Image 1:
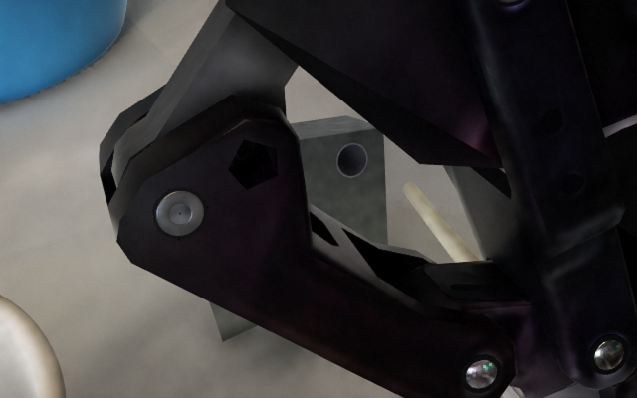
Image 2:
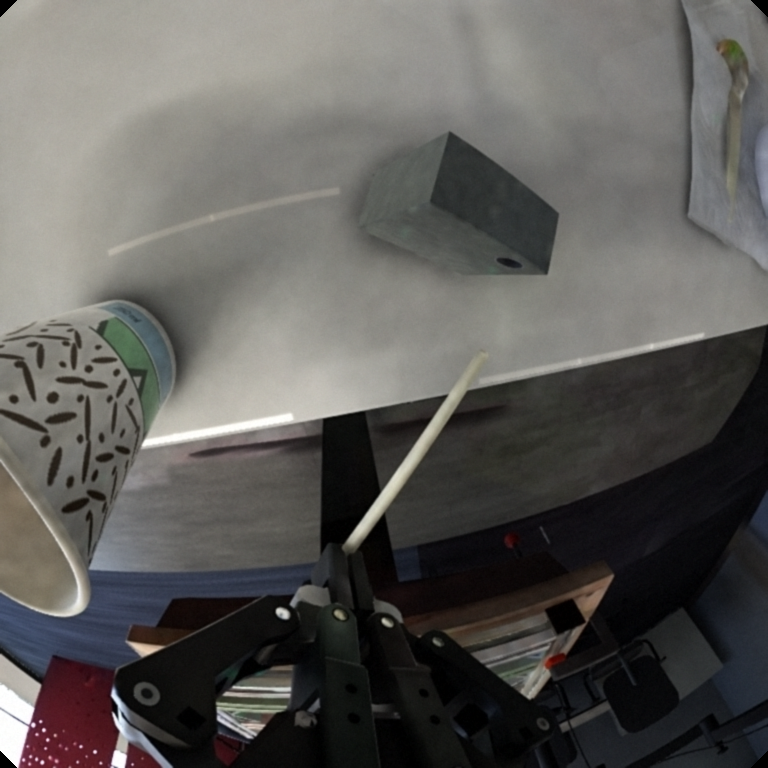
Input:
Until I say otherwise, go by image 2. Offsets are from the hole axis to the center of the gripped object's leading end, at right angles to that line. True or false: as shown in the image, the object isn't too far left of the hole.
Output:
False
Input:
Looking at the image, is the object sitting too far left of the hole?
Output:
Yes
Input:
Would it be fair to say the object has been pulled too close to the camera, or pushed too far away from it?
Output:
pushed
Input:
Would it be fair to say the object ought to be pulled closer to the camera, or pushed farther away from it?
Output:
pulled
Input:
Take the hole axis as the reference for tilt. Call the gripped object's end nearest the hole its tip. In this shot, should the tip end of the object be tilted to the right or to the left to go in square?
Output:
It should be tilted to the left.
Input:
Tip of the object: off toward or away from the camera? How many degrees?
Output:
Toward, 7.9°
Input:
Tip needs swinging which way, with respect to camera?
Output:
Away from the camera.
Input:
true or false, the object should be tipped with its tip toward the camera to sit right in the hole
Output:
false
